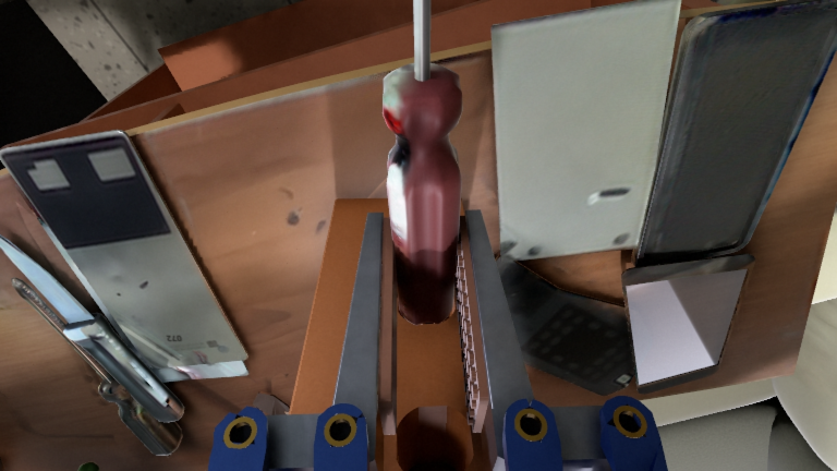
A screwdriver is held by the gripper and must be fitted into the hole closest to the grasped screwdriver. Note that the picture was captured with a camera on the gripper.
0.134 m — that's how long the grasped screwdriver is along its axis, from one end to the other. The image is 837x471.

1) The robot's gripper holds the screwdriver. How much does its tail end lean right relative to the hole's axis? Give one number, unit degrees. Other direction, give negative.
-1
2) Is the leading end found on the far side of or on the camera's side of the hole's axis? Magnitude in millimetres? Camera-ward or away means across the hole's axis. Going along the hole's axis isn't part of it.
12.2 mm to the camera's side
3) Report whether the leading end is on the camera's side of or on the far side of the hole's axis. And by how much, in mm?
12.2 mm to the camera's side
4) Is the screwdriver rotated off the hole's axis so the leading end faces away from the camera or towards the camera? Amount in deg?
12 degrees away
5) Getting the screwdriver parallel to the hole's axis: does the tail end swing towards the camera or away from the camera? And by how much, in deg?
12 degrees away
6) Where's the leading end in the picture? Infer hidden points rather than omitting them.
(426, 303)
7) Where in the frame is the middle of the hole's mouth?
(426, 301)
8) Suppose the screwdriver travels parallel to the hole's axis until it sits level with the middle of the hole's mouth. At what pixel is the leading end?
(426, 326)
